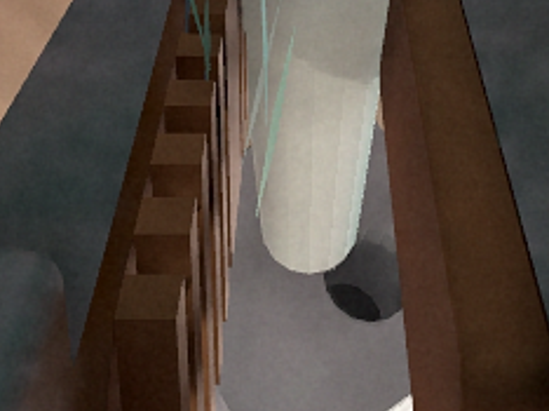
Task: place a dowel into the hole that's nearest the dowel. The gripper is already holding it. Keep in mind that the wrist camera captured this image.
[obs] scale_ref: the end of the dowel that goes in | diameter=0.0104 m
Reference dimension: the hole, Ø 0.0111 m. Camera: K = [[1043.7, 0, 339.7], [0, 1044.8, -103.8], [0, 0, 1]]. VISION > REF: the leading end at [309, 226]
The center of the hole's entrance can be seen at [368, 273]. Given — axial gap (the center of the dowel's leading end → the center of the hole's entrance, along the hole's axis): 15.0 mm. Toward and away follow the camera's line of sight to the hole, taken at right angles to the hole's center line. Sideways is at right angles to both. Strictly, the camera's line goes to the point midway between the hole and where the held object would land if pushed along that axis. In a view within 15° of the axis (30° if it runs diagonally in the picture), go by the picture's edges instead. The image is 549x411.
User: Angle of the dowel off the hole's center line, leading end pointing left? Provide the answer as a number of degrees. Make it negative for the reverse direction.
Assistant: -4

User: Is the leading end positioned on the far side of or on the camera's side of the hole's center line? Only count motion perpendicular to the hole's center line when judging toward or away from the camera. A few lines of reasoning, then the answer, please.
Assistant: Leading end at [309, 226], hole at [368, 273]
Gap along the axis ≈ 15.0 mm
Pushed straight in, it lands at [294, 270]
Its miss has a component of 29.0 px towards the camera
Scale that way ≈ 8.18 px/mm
Offset = 29.0 / 8.18 = 3.5 mm
Final answer: camera's side

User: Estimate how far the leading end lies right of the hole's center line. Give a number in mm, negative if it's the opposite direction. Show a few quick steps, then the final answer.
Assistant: Leading end at [309, 226], hole at [368, 273]
Gap along the axis ≈ 15.0 mm
Pushed straight in, it lands at [294, 270]
Its miss has a component of 69.9 px left
Scale that way ≈ 8.32 px/mm
Offset = 69.9 / 8.32 = 8.4 mm
Final answer: -8.4

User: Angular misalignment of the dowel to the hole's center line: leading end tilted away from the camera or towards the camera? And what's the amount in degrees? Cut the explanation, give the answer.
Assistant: away, 7 degrees
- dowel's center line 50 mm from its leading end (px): [314, 20]
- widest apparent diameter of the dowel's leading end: 98 px
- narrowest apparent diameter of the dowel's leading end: 95 px
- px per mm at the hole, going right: 8.3
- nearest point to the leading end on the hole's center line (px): [391, 230]
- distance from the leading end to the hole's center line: 9.1 mm
